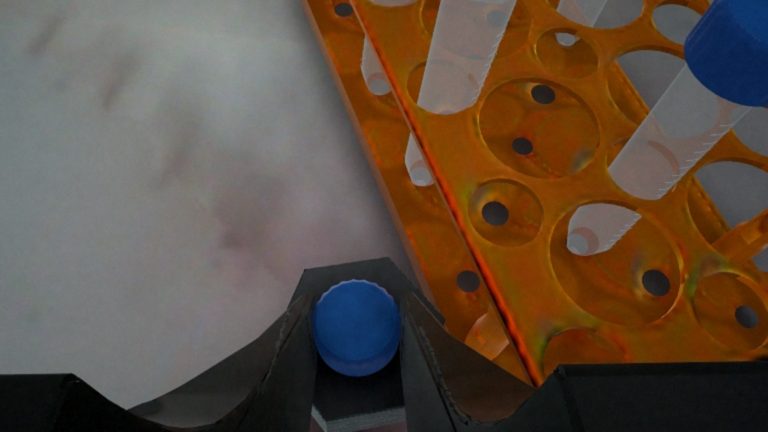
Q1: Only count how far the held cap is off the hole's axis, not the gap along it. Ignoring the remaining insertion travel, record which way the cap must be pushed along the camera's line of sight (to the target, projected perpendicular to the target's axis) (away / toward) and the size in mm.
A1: Away, 0.8 mm

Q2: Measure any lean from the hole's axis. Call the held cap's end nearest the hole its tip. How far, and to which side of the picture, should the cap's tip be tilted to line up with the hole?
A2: 3.2° to the left

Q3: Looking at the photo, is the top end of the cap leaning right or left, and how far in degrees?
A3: Left, 3.2°

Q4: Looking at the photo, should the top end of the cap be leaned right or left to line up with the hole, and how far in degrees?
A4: Right, 3.2°
